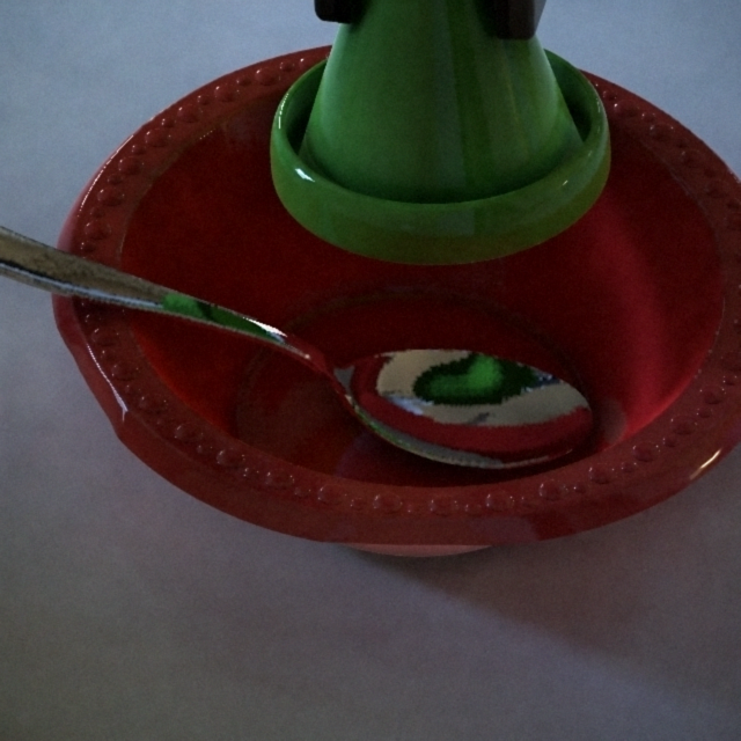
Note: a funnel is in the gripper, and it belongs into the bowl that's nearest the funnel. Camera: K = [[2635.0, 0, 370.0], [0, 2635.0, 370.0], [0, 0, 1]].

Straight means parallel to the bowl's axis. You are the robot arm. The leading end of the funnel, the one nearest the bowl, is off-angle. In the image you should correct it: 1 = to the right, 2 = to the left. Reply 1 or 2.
2

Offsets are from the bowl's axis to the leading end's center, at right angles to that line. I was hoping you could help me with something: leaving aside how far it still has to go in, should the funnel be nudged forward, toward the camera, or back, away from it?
forward

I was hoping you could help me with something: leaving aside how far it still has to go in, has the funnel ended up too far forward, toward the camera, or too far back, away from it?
back

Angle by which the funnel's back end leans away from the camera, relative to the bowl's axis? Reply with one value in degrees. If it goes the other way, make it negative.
5
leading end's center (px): (440, 166)
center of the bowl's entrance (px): (422, 258)
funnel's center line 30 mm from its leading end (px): (435, 44)
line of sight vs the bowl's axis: 47°
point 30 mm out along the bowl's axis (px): (428, 145)
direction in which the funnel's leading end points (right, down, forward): [0.05, 0.77, 0.64]
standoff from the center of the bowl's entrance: 6.0 mm
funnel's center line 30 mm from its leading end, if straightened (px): (447, 52)
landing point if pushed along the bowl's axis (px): (439, 188)
